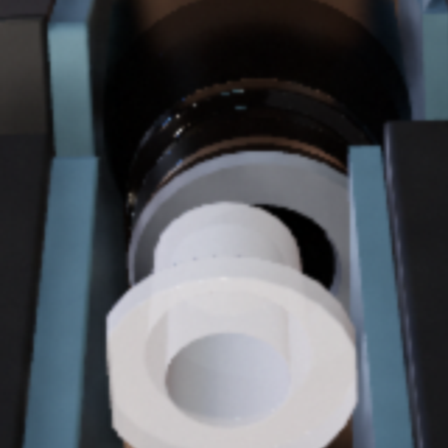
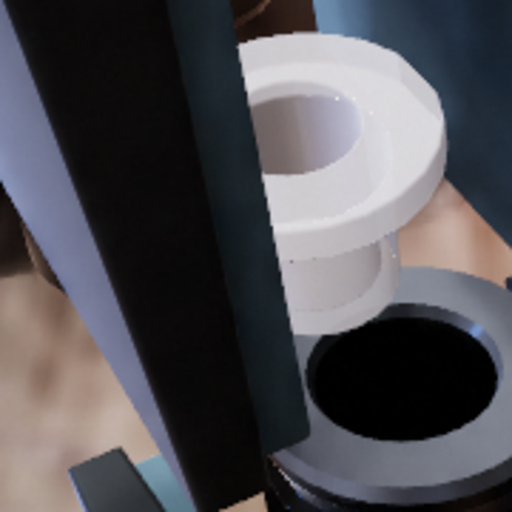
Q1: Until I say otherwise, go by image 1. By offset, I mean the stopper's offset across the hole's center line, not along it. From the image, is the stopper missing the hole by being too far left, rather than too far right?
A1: Yes

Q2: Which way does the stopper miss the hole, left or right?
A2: left

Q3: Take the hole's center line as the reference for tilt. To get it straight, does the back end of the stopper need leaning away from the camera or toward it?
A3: Toward the camera

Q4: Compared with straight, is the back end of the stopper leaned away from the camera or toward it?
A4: Away from the camera

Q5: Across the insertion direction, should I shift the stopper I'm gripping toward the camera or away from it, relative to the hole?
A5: I should shift it away from the camera.

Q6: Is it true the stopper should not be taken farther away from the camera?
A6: No
